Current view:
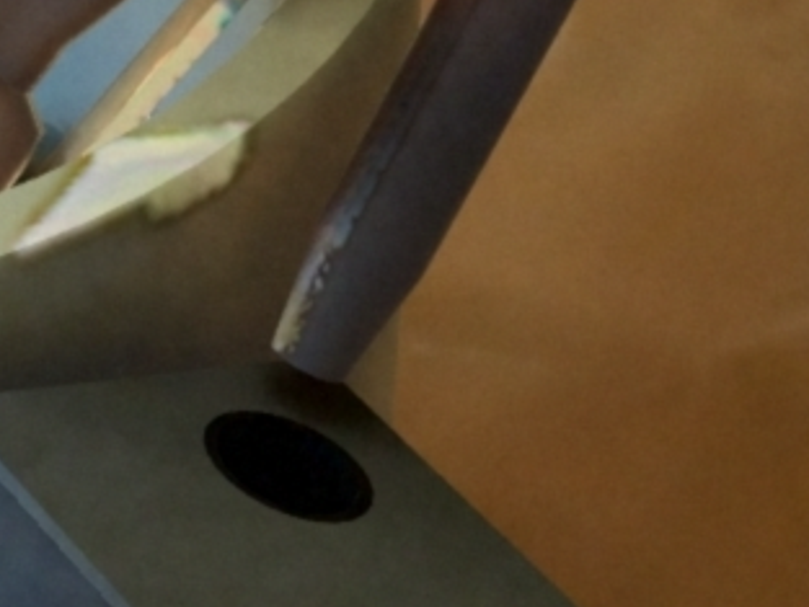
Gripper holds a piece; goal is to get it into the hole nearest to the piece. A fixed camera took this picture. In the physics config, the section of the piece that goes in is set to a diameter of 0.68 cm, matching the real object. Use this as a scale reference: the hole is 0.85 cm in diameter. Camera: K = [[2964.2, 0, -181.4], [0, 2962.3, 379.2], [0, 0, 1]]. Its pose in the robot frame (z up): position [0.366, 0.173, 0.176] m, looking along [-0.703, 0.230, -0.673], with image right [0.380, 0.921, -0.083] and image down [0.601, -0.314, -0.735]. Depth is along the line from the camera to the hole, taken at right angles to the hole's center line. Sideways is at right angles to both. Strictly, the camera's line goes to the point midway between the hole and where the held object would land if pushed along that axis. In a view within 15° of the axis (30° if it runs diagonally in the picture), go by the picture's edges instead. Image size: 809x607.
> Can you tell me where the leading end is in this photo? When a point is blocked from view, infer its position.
(309, 361)
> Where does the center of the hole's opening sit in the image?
(288, 465)
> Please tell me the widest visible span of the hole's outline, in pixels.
153 px
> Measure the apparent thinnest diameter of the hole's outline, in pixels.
75 px
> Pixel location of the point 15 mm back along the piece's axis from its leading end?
(430, 138)
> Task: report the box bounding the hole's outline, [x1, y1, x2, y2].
[217, 419, 359, 513]
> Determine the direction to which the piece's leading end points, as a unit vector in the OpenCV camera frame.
[-0.40, 0.84, 0.36]
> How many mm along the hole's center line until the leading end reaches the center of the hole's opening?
2.4 mm
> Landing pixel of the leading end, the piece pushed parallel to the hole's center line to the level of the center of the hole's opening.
(293, 393)
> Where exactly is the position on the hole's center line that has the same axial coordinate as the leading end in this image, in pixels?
(304, 432)
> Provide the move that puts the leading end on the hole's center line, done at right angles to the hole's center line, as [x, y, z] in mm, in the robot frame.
[6.8, -4.2, 1.8]
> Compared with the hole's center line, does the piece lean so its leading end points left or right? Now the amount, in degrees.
Left, 3°
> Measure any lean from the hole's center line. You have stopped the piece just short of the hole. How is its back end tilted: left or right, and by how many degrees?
Right, 3°
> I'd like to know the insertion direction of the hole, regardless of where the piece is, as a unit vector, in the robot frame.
[0.00, -0.40, -0.92]
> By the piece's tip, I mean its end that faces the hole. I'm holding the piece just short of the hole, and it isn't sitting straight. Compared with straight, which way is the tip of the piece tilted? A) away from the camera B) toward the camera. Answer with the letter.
B
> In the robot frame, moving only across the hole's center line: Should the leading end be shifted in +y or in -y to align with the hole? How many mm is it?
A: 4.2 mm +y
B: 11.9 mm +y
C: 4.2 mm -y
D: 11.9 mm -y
C
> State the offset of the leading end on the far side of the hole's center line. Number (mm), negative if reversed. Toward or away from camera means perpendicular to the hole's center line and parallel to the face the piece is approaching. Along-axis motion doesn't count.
8.1
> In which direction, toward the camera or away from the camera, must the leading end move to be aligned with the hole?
Toward
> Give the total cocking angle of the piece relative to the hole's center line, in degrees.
11°
